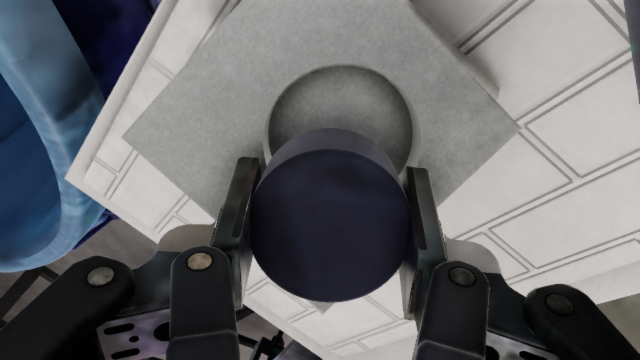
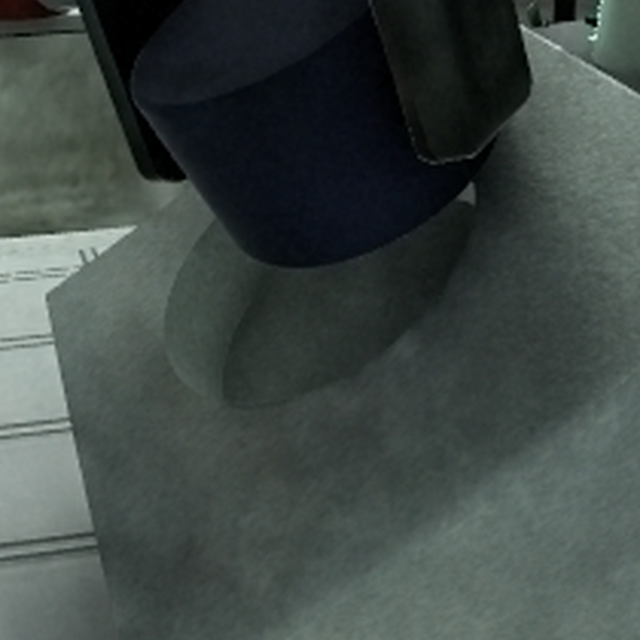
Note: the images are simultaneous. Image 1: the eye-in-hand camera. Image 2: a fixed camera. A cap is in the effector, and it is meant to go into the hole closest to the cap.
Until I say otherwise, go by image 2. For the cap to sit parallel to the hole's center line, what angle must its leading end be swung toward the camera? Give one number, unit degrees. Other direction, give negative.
-1
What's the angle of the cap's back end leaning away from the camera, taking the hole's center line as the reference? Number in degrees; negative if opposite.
1
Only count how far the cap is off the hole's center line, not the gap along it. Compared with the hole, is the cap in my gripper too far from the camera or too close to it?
It's too far from the camera.
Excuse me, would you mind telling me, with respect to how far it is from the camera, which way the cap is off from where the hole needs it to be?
Too far from the camera
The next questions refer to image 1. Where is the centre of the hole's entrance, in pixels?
[342, 144]
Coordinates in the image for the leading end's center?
[330, 195]
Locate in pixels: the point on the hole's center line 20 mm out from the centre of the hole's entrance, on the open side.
[345, 158]
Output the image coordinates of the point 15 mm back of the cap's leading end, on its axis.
[329, 213]
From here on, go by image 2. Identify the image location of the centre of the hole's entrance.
[310, 253]
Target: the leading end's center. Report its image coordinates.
[363, 159]
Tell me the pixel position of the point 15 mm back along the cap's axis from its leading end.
[313, 75]
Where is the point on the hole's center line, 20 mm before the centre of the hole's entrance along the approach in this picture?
[228, 149]
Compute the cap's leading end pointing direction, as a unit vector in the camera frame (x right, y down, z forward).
[0.50, 0.76, 0.41]
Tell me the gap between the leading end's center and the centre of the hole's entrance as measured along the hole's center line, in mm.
2 mm
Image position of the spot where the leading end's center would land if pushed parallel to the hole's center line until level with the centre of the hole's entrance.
[368, 166]
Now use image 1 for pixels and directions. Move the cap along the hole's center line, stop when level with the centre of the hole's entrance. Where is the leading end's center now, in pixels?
[330, 194]
